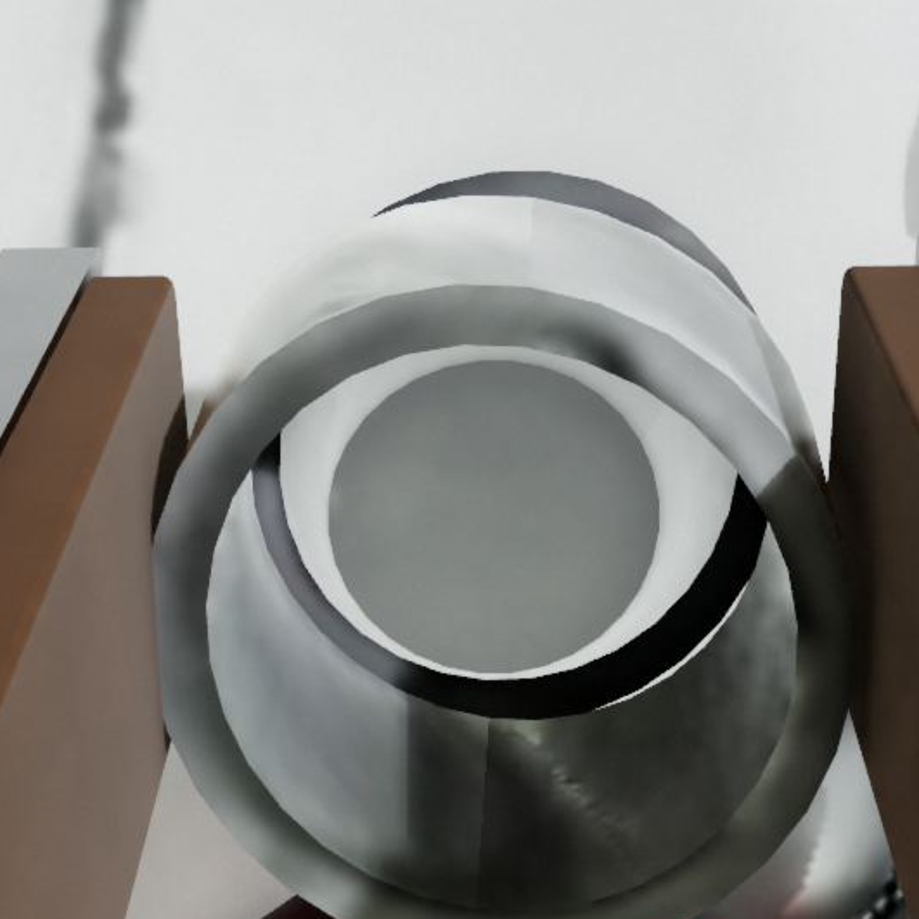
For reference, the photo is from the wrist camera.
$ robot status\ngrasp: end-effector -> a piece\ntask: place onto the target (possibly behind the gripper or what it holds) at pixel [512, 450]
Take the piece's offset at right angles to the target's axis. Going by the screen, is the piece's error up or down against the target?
The error is down on the screen.
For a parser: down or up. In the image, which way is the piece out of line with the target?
down
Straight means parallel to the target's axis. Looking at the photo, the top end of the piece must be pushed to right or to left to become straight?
right
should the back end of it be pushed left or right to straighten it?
right
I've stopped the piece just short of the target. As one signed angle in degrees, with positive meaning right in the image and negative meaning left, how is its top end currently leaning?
-4°
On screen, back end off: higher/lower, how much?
Lower, 21°
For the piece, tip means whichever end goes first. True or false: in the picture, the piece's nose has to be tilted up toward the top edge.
False
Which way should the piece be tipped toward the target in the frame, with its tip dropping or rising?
dropping
